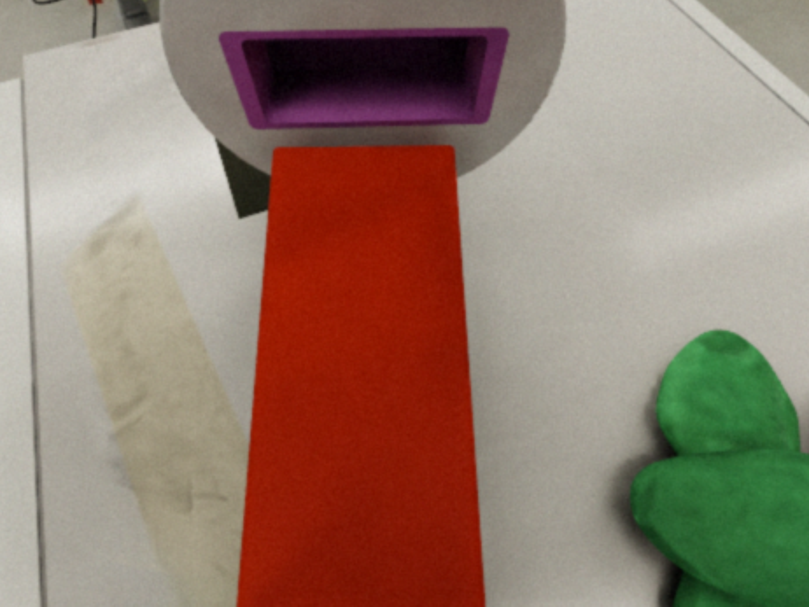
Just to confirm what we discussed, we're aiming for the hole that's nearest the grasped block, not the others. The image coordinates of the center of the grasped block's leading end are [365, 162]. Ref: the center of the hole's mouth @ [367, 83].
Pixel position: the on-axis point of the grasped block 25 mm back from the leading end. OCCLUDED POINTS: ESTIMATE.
[365, 304]

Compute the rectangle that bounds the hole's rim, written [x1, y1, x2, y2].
[239, 34, 489, 123]

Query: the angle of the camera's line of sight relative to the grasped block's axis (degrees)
58

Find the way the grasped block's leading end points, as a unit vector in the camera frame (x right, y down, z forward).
[-0.01, -0.94, 0.33]

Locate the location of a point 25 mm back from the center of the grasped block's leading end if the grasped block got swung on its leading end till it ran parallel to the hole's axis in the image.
[367, 295]

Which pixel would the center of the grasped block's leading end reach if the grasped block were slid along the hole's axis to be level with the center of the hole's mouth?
[365, 153]

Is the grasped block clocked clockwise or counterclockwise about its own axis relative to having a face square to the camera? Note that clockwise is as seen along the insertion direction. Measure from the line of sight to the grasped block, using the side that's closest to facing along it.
Counterclockwise

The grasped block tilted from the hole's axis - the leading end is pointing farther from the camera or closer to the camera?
Closer

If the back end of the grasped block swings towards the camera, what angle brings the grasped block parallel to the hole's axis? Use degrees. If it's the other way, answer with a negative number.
9

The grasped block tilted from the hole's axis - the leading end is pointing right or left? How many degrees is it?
1° right

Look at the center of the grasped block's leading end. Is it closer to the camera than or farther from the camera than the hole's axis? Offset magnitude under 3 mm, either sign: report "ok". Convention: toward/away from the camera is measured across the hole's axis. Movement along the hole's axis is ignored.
Farther

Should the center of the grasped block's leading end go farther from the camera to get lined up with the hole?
No
